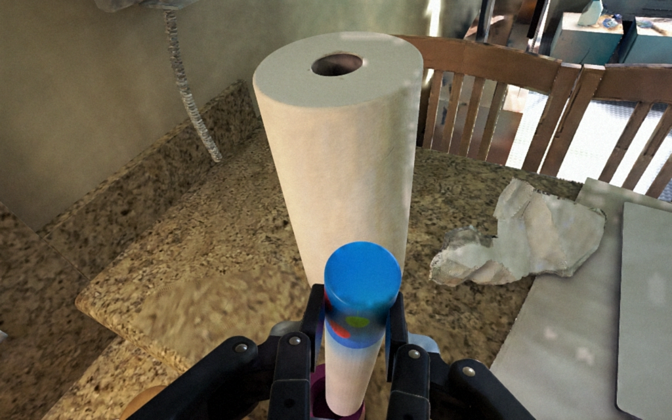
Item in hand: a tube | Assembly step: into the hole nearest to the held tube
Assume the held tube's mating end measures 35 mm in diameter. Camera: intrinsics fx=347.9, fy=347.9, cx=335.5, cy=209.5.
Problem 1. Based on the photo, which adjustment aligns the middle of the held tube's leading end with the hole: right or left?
Left

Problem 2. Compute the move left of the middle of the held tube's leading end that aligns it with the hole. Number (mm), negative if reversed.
+14

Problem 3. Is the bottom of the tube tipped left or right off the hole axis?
Left

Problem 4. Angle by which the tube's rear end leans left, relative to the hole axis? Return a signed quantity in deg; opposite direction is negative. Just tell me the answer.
-4

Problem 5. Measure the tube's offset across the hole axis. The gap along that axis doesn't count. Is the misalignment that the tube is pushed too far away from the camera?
No

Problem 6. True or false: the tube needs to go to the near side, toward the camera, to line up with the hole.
False

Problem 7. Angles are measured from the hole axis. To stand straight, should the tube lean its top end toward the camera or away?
away
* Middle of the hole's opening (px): (329, 398)
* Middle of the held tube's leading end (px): (344, 395)
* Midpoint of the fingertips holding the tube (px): (356, 303)
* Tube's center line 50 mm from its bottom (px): (345, 380)
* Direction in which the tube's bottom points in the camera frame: [0.00, 0.65, 0.76]
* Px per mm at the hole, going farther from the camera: 1.2

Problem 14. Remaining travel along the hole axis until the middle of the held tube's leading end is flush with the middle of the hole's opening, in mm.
Can't tell exactly at this size: about 0 to 25 mm. A closer look would settle it.
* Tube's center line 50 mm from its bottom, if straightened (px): (340, 376)
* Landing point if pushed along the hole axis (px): (344, 397)
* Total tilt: 6°
